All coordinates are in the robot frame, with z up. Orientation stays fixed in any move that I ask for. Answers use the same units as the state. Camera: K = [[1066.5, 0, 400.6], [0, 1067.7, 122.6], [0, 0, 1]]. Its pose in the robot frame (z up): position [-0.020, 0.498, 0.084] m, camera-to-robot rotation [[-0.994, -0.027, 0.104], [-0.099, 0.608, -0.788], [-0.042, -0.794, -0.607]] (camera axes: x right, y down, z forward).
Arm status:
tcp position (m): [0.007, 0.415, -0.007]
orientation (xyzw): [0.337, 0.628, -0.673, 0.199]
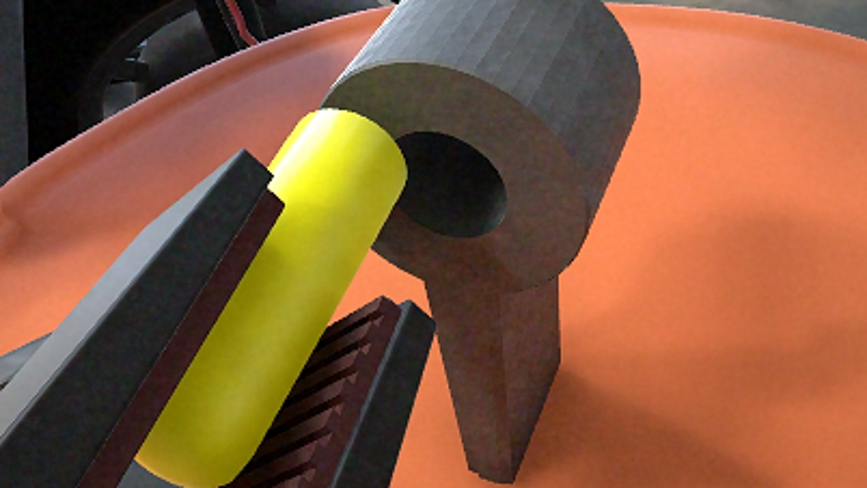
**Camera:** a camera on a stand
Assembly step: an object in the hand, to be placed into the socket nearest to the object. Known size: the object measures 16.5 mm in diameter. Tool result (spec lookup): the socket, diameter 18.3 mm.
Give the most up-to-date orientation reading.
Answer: [0.337, 0.628, -0.673, 0.199]

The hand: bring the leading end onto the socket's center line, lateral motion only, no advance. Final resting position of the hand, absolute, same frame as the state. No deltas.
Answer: [-0.004, 0.419, -0.011]
